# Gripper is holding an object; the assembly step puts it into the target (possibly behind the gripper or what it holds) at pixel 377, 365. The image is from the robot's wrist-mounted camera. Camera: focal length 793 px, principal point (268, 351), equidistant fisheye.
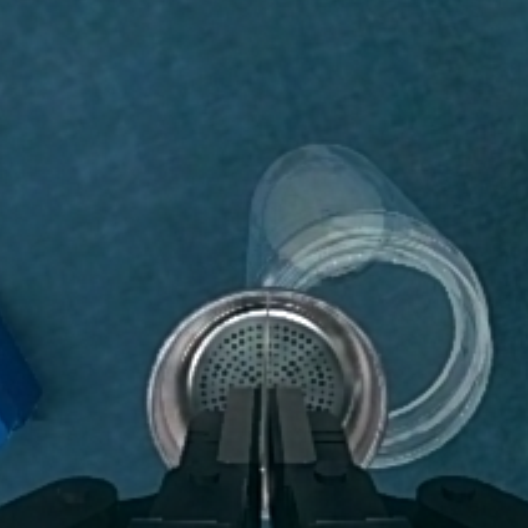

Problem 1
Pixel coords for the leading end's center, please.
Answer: (267, 389)
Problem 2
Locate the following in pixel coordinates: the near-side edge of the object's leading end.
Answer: (246, 298)
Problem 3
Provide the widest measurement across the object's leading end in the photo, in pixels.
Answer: 188 px
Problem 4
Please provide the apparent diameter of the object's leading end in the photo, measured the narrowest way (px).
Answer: 180 px
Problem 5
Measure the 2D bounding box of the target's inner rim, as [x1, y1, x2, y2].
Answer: [271, 262, 478, 458]
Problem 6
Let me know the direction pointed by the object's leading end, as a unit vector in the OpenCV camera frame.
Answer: [-0.02, -0.22, 0.97]
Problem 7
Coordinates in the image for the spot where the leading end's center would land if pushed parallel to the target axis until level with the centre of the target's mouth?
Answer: (266, 369)
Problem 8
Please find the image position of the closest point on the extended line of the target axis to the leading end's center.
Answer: (384, 385)
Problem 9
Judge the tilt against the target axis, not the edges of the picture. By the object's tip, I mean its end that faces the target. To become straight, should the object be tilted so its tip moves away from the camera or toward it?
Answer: It should be tilted so its tip moves toward the camera.
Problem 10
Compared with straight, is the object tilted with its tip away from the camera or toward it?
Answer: It's tilted with its tip away from the camera.
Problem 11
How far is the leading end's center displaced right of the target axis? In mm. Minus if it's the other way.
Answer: -26.8
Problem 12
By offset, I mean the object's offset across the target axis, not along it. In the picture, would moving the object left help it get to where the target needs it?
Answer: No
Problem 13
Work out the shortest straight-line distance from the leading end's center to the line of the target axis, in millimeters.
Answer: 27.2 mm
